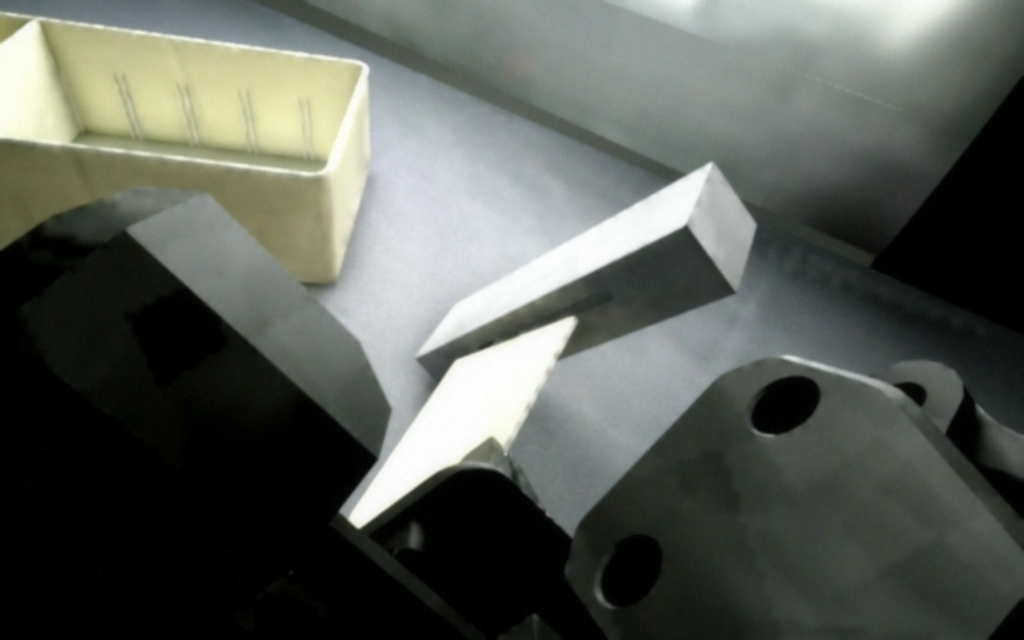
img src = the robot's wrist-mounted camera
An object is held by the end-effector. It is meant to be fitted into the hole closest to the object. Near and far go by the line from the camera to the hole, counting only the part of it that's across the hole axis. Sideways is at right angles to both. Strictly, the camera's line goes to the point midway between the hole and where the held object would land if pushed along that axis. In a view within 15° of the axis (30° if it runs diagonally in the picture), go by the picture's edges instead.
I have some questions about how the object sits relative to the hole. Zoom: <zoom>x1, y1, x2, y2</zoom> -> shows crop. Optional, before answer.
<zoom>390, 260, 650, 520</zoom>
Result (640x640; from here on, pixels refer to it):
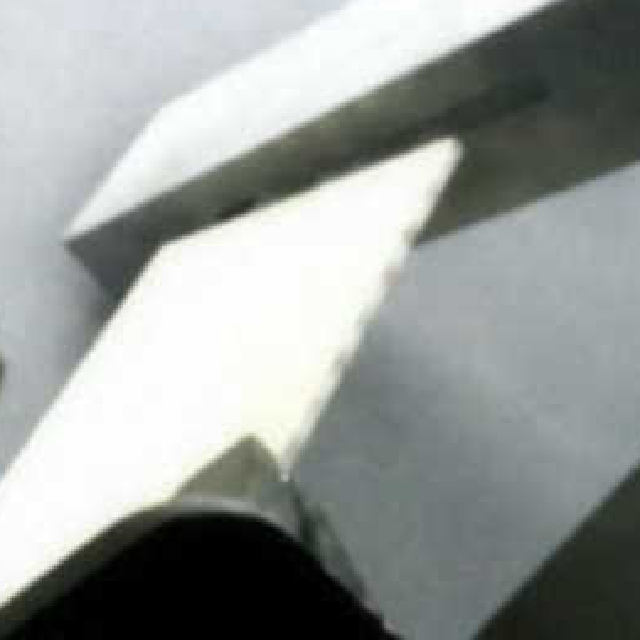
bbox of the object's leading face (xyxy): [164, 138, 462, 254]
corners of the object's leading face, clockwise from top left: (164, 246), (453, 138), (462, 148), (172, 254)
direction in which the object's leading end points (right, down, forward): [0.42, -0.66, 0.62]

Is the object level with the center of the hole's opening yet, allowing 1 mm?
no
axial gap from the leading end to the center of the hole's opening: 11.5 mm
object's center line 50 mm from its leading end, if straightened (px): (137, 453)
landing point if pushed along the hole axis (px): (329, 155)

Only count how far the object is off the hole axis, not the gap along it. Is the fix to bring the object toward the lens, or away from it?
Toward the lens, 3.3 mm.

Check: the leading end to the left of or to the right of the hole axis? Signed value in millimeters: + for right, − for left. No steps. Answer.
-5.4

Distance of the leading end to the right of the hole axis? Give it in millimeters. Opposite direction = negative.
-5.4

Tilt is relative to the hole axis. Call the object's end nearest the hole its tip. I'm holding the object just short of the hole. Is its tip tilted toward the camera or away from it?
Toward the camera.

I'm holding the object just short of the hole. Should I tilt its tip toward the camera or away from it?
Away from the camera.
